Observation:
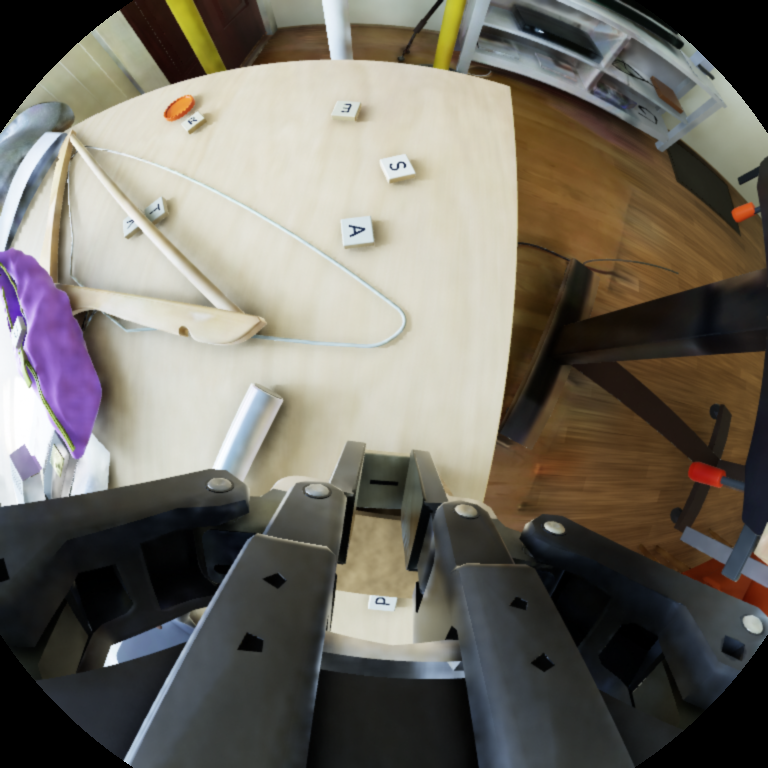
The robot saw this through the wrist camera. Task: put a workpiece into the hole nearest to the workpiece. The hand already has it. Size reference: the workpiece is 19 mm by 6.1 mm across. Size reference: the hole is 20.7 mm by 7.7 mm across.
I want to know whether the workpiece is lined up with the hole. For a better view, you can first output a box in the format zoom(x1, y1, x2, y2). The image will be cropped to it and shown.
zoom(310, 400, 440, 530)
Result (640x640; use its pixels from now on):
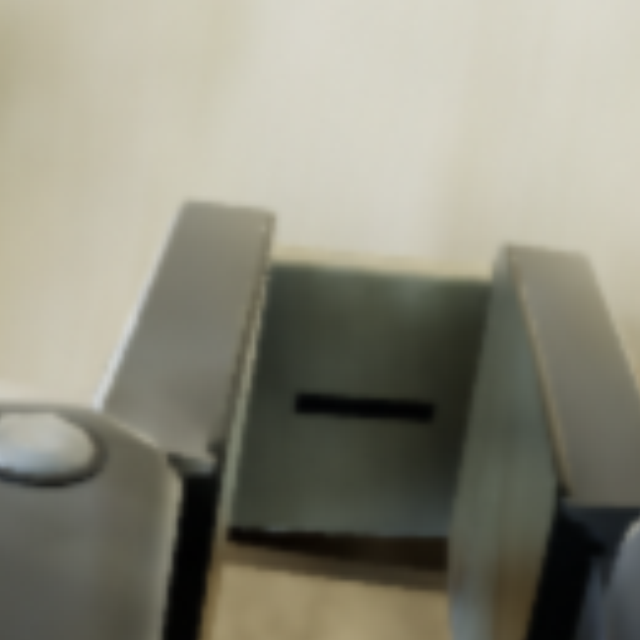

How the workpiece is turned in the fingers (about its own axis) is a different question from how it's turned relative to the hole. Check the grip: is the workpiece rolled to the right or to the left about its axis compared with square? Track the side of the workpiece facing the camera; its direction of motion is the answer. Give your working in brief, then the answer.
Across its leading end, its midline runs from (198, 510) to (461, 524)
Square in the fingers, that would run from (197, 497) to (467, 537)
So it's rolled about 14° to the right
So: Right

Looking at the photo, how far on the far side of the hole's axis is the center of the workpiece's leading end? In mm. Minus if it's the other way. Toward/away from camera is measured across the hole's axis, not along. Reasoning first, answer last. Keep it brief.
Leading end at (333, 519), hole at (364, 540)
Gap along the axis ≈ 2.5 mm
Pushed straight in, it lands at (327, 550)
Its miss has a component of 15.9 px nearer to the camera
Scale that way ≈ 5.59 px/mm
Offset = 15.9 / 5.59 = 2.8 mm
So: -2.8

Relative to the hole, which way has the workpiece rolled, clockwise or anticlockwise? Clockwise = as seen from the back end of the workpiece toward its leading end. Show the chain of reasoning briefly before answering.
Across its leading end, its midline runs from (198, 510) to (461, 524)
Matched to the hole, that would run from (197, 499) to (467, 536)
So it's rolled about 13° anticlockwise
So: Anticlockwise

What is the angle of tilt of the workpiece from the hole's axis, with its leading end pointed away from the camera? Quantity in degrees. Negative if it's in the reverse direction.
-1

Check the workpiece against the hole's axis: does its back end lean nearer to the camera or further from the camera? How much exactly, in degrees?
1° further

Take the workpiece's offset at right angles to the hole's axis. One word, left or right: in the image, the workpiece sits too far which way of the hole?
left
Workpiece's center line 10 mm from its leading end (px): (355, 386)
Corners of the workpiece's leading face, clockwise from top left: (191, 493), (448, 508), (474, 541), (205, 528)
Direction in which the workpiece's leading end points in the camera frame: [-0.16, 0.99, 0.00]
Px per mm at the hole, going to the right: 14.0
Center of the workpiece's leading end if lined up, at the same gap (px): (369, 509)
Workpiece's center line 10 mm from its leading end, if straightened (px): (355, 387)
